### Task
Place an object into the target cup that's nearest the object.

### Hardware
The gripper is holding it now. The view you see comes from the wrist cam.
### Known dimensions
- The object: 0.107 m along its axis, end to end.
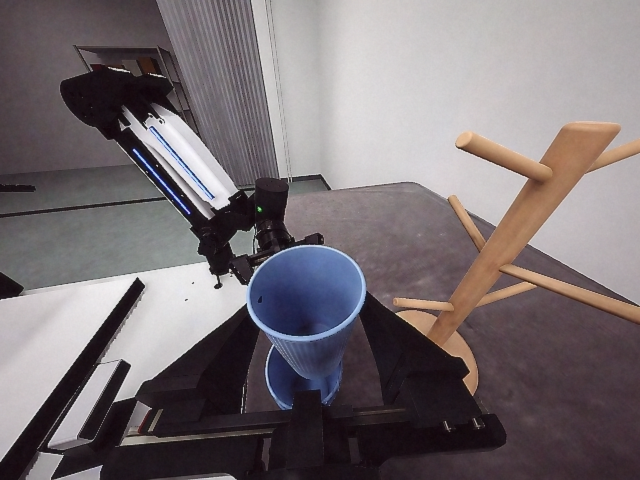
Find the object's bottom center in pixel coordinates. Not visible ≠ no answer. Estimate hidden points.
(315, 348)
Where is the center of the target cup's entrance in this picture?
(304, 360)
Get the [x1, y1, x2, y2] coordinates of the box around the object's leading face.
[288, 323, 342, 380]
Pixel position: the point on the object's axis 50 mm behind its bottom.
(312, 323)
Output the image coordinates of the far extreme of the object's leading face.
(311, 323)
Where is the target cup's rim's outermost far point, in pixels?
(300, 326)
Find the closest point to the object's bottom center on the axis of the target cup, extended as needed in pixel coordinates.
(303, 354)
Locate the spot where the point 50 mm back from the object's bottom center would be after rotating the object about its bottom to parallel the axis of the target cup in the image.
(313, 323)
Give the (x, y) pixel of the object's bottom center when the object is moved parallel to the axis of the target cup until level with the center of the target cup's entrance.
(316, 354)
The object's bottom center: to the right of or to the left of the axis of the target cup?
Right
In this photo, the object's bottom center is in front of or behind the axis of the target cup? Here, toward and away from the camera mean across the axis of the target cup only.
Behind
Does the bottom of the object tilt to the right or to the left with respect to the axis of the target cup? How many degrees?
Right, 1 degree
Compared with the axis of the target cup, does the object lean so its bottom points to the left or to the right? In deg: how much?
Right, 1 degree
